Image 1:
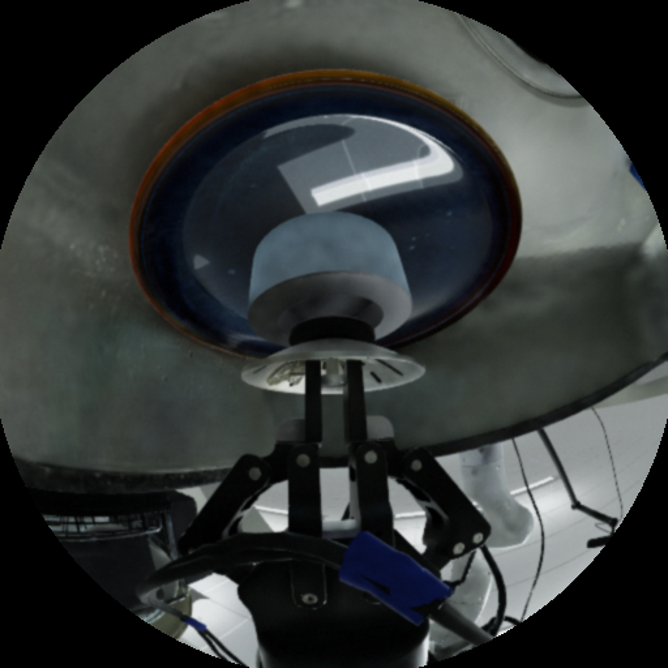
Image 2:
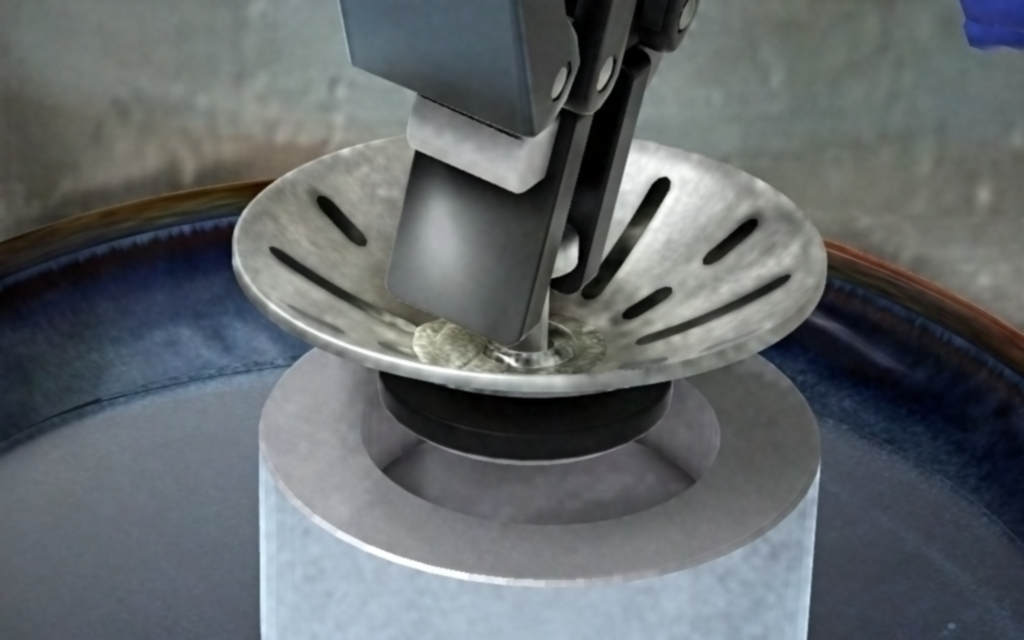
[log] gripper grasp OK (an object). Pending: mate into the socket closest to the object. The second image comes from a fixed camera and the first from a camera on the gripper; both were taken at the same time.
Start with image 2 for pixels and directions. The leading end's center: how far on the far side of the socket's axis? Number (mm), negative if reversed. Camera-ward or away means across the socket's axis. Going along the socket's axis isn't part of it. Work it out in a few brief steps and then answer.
Image 2: leading end at (524, 409), socket at (540, 427)
Image 1: leading end at (331, 329), socket at (331, 323)
Let g be the gap along the axis, d the offset away from image 2's camera, and s the offset to the right in image 2
s ≈ -2.4 mm
In image 2 it looks 2.6 mm out along the axis: 0.86 g + 0.52 d = 2.6
In image 1 it looks -0.1 mm across the axis (right is positive): -0.95 d - 0.32 s = -0.1
Solving: g = 2.5 mm, d = 0.9 mm
Answer: 0.9

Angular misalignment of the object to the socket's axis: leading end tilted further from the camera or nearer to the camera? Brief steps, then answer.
Leading end at (524, 409)
10 mm back along its center line: (526, 346)
If it were straight, that would be at (526, 348)
The difference has a component of 2.1 px further from the camera
At about 3.53 px/mm, that's 2.1 / 3.53 = 0.6 mm
Its tail end leans asin(0.6 / 10) = 3° that way, so its leading end points nearer to the camera
Answer: nearer

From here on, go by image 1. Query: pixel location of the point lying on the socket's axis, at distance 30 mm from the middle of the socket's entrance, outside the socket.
(336, 383)

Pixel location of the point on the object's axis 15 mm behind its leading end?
(332, 359)

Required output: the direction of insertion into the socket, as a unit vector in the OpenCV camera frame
[-0.09, -0.92, 0.39]

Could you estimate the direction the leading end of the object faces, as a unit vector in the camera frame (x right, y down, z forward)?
[-0.03, -0.93, 0.37]

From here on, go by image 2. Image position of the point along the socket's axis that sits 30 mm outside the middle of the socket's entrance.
(546, 242)

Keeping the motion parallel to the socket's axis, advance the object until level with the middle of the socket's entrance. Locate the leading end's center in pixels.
(523, 423)

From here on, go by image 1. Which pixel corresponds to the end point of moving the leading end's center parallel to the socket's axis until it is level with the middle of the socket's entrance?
(331, 325)

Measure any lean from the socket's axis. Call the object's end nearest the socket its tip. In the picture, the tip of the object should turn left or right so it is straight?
left
